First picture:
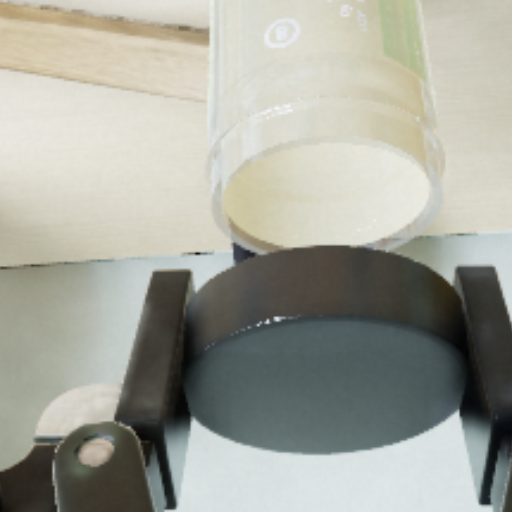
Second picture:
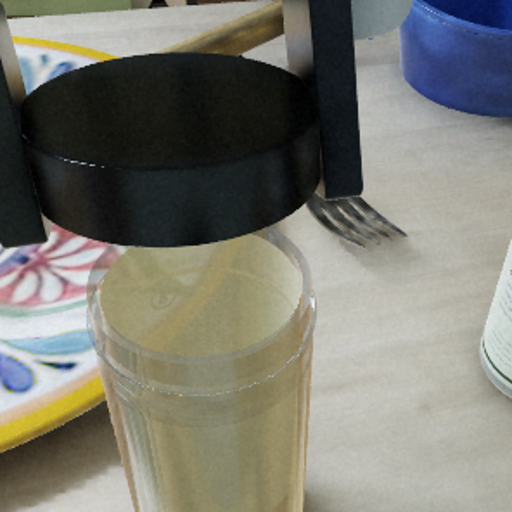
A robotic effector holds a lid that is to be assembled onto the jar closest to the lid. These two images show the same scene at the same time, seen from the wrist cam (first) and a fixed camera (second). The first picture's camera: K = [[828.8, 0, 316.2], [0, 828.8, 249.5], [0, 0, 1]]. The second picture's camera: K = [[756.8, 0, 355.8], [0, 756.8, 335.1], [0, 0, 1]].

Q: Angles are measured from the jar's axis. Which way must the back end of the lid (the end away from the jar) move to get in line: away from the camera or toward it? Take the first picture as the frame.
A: Away from the camera

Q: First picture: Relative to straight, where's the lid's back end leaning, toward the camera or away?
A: It's leaning toward the camera.

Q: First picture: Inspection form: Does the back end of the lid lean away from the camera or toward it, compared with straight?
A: The back end leans 8° toward the camera.

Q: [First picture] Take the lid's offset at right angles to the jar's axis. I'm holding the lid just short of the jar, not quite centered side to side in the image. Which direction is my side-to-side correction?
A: Rightward.

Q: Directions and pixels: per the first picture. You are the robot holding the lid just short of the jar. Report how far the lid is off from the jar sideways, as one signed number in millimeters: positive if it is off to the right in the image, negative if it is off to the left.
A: -2.0 mm
